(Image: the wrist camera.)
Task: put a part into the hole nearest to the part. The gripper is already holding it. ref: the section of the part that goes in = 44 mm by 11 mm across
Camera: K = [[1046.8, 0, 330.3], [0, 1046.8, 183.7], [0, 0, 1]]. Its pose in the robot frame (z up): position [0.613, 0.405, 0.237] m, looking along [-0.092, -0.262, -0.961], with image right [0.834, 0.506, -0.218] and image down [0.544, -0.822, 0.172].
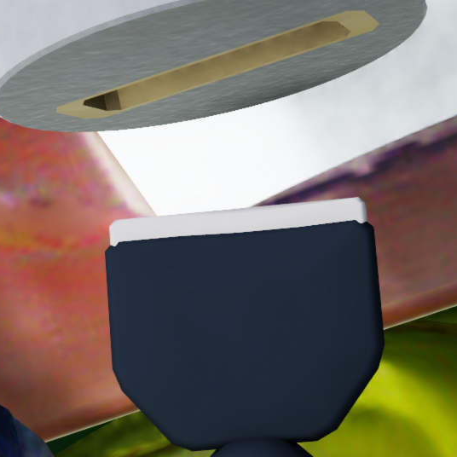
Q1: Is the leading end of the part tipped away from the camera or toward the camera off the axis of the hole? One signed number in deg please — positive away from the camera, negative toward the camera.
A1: -1
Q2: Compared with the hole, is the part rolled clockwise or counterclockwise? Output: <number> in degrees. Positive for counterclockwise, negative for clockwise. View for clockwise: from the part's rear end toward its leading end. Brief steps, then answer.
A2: Across its leading end, its midline runs from (114, 222) to (364, 198)
Matched to the hole, that would run from (125, 223) to (360, 196)
So it's rolled about 14° clockwise
Answer: -14
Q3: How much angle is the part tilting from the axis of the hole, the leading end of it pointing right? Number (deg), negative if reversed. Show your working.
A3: Leading end at (238, 210)
30 mm back along its center line: (253, 393)
If it were straight, that would be at (281, 388)
The difference has a component of 28.4 px left
At about 6.18 px/mm, that's 28.4 / 6.18 = 4.6 mm
Its rear end leans asin(4.6 / 30) = 9° that way, so its leading end points right
Answer: 9
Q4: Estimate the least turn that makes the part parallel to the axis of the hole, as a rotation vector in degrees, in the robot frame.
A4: [0, 3, 9]
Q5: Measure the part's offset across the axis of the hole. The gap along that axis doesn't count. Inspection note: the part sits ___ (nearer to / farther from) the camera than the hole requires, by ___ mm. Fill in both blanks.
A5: Farther from, 2.7 mm
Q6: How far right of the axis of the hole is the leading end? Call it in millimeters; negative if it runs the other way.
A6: -1.7
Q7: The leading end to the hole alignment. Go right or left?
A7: right
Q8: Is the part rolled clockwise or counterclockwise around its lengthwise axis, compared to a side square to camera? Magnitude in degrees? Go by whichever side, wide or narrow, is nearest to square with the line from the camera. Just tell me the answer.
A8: 8 degrees counterclockwise
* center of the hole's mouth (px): (215, 68)
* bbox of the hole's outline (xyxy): [75, 18, 354, 112]
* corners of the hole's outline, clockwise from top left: (75, 103), (332, 18), (354, 34), (113, 112)
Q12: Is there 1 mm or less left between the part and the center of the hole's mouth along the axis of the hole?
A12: no
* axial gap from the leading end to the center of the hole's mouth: 23.7 mm
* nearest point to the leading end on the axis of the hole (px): (248, 206)
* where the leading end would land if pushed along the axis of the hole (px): (206, 74)
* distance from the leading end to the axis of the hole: 3.2 mm
